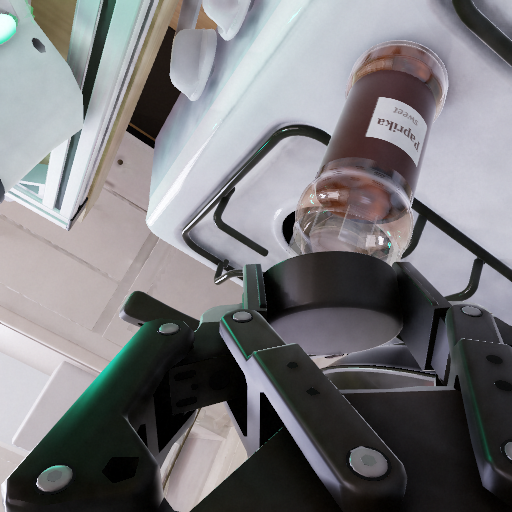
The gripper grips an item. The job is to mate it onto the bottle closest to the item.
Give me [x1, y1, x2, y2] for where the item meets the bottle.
[230, 170, 430, 370]
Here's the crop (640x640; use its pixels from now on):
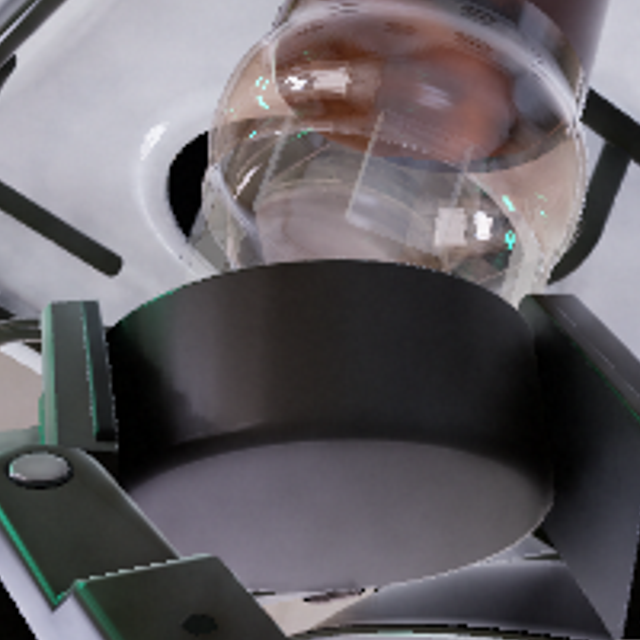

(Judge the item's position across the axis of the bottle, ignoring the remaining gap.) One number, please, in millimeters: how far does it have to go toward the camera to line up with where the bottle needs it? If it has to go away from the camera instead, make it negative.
-9.1 mm

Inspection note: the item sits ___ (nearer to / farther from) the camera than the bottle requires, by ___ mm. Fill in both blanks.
Nearer to, 9.1 mm

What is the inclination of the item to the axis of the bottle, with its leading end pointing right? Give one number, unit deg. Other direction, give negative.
-20.3

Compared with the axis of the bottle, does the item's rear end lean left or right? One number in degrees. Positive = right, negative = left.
20.3
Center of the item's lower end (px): (308, 367)
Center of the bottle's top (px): (343, 316)
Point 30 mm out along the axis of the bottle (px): (272, 532)
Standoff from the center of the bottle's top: 1.32 cm
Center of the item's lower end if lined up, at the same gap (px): (313, 406)
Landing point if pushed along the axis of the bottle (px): (339, 274)
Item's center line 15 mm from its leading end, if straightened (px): (270, 482)
